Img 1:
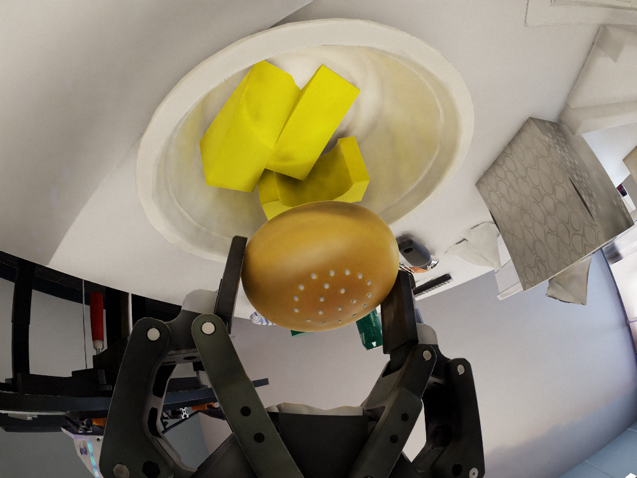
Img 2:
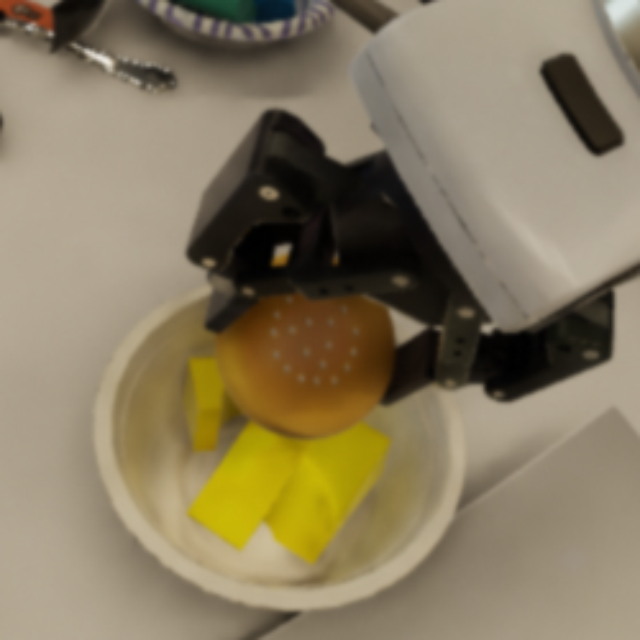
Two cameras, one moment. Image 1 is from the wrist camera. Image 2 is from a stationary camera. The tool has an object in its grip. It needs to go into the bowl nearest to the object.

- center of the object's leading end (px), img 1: (320, 267)
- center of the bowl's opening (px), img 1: (319, 192)
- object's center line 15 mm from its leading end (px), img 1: (326, 291)
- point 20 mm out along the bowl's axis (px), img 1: (331, 230)
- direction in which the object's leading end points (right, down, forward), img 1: [-0.16, -0.60, 0.78]
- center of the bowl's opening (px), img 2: (284, 426)
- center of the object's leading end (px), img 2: (304, 346)
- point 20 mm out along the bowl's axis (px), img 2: (293, 401)
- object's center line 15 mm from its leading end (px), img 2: (316, 341)
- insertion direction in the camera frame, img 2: [-0.11, 0.57, 0.81]
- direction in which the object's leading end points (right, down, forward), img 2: [-0.21, 0.15, 0.97]
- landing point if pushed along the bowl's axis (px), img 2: (291, 382)
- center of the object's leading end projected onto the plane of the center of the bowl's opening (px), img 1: (307, 218)
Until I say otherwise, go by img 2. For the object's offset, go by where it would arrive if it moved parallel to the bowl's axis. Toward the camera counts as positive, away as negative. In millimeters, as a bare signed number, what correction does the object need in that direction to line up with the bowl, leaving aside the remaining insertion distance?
21.3
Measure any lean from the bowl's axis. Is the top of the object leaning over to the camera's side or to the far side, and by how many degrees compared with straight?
To the camera's side, 22 degrees.
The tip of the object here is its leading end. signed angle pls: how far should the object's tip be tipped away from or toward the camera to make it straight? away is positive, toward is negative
-22°
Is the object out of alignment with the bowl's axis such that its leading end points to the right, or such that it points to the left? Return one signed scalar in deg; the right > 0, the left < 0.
-15
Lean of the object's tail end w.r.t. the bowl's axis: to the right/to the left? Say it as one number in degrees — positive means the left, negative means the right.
-15
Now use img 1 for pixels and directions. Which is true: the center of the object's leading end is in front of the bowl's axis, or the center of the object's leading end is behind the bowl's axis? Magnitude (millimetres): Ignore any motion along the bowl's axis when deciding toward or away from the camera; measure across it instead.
19.4 mm behind
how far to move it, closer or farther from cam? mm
closer, 19.4 mm
